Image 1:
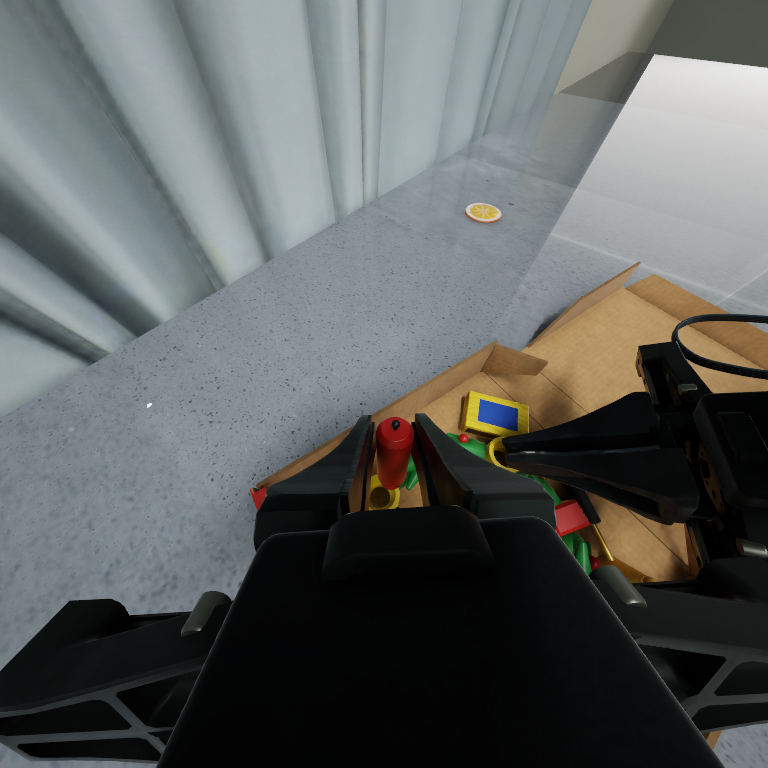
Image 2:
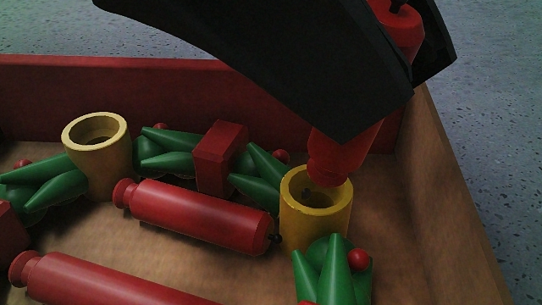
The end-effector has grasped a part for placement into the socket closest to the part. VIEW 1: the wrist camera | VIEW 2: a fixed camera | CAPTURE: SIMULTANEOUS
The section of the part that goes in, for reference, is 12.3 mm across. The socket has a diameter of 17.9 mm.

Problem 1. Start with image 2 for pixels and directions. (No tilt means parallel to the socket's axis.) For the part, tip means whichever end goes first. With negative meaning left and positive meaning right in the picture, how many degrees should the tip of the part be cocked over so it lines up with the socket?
11°
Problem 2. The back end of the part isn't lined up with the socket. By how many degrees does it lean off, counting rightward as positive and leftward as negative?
+11°
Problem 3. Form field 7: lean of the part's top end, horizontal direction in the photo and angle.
Right, 11°
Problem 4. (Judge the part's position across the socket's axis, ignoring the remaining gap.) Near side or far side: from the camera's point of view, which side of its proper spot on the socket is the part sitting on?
Near side
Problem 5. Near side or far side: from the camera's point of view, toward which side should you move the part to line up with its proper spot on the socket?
Far side
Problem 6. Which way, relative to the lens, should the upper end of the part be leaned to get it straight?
Away from the lens
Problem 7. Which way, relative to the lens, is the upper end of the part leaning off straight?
Toward the lens
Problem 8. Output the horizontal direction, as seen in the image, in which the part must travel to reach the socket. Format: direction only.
left
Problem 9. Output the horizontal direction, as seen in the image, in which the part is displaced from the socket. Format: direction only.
right
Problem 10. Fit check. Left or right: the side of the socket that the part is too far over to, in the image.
Right
